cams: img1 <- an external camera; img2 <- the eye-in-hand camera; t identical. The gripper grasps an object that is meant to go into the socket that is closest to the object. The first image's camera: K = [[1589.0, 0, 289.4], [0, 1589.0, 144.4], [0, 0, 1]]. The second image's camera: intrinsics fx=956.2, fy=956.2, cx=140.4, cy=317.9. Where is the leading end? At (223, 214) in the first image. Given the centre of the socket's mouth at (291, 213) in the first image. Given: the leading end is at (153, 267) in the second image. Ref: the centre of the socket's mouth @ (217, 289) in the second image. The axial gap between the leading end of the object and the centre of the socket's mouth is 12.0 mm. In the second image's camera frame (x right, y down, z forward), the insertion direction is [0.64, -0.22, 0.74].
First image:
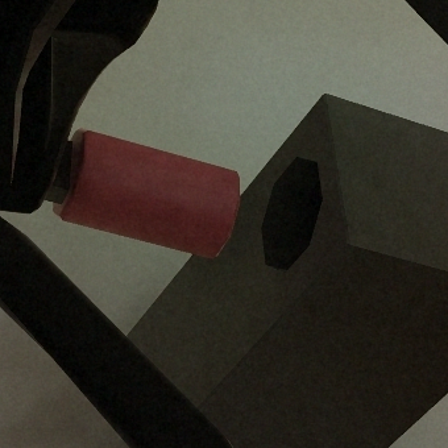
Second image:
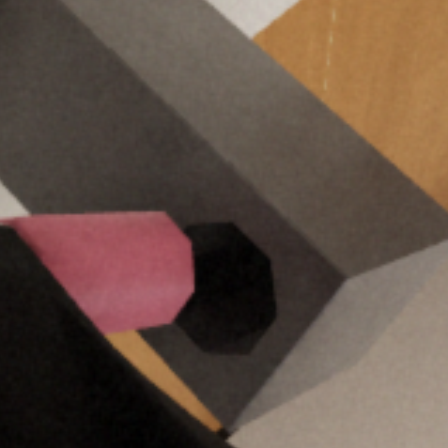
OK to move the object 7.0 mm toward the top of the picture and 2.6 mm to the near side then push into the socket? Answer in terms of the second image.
Not yet. That move goes the wrong way. Tilt the object's tail end 7° toward the bottom of the picture, pivoting on its leading end. Move the object 7.0 mm toward the bottom of the picture and 2.6 mm to the near side. Then guide it straight in.
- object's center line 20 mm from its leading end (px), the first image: (135, 190)
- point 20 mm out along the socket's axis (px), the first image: (207, 190)
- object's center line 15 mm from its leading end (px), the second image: (92, 274)
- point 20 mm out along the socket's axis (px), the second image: (146, 313)
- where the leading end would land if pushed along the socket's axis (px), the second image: (195, 255)
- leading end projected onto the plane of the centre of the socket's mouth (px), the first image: (273, 227)
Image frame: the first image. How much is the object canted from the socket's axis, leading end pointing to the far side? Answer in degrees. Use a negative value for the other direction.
-7
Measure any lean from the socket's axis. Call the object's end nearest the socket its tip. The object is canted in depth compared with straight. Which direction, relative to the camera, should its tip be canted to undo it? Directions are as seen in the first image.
Away from the camera
